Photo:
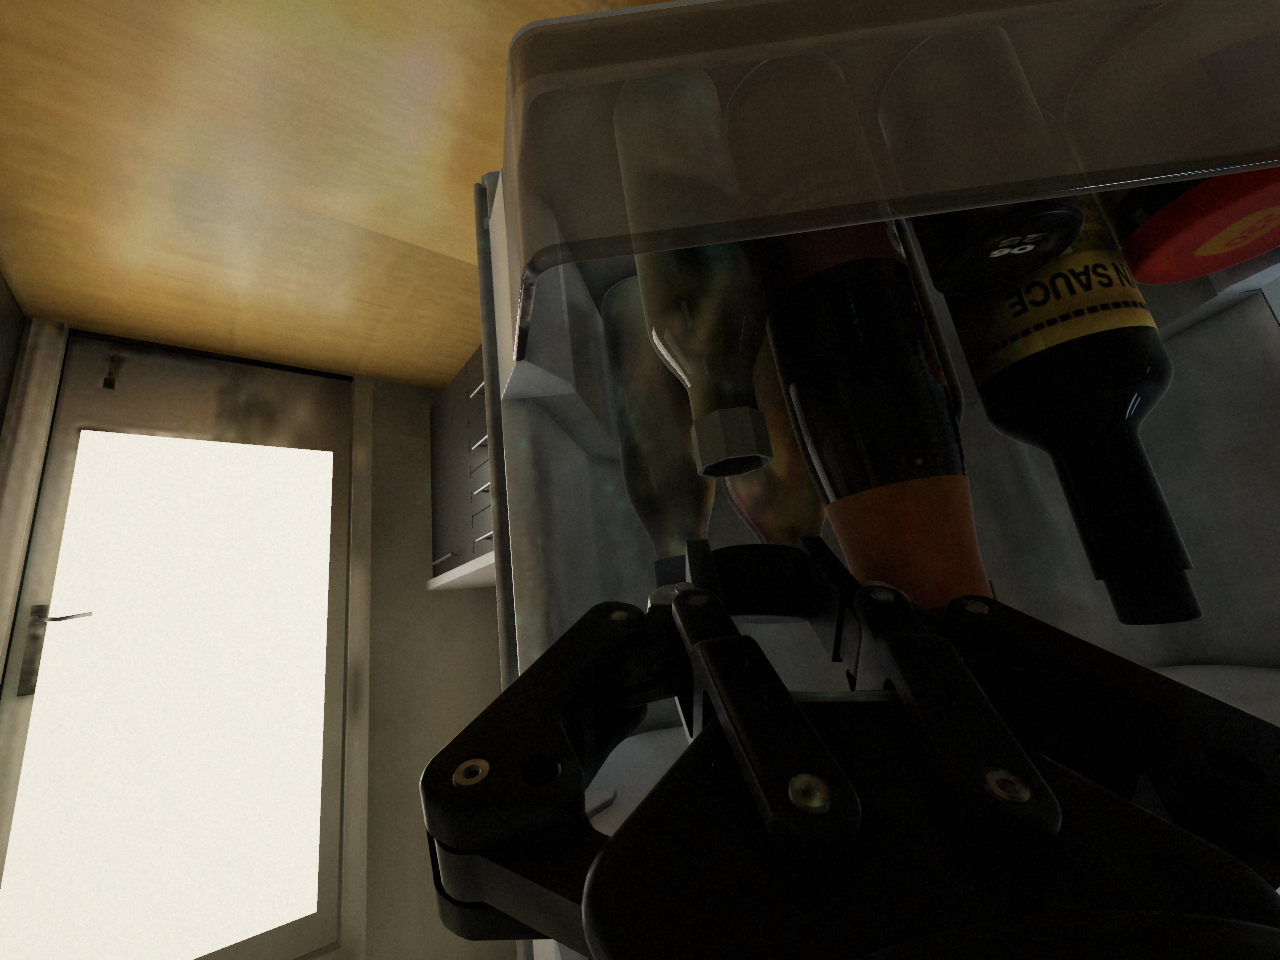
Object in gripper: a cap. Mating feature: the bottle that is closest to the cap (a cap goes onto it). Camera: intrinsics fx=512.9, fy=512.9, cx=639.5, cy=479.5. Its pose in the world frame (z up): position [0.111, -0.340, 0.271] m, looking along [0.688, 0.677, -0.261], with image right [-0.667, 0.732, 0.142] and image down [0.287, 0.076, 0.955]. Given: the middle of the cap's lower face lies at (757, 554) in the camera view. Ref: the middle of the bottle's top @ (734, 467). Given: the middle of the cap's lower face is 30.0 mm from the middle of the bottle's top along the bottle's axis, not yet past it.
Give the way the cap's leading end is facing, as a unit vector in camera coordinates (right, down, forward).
[0.03, -0.94, 0.34]
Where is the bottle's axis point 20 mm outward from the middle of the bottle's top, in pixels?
(746, 525)
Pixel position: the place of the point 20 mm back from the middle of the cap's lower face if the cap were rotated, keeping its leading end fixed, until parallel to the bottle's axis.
(770, 619)
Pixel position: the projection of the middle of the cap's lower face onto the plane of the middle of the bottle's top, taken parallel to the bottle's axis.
(738, 463)
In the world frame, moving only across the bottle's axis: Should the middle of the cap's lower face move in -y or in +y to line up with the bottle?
+y
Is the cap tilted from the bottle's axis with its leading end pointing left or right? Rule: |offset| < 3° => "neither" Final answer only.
Right
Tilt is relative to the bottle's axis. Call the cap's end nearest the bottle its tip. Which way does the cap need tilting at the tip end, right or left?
Left
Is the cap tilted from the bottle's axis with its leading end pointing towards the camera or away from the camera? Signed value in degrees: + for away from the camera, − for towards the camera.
7
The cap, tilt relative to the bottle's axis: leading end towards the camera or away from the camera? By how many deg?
Away, 7°
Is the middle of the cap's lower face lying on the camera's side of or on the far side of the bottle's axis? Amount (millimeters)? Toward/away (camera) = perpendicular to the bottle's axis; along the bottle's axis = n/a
Camera's side, 4 mm
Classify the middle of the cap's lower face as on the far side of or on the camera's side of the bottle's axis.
Camera's side
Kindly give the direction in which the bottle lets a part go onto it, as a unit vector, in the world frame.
[0.00, 0.00, -1.00]
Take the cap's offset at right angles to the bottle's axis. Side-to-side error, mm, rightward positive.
2 mm
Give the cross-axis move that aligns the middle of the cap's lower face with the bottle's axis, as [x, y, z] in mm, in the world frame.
[3.4, 2.1, 0.0]
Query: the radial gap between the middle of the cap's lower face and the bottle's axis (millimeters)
4 mm
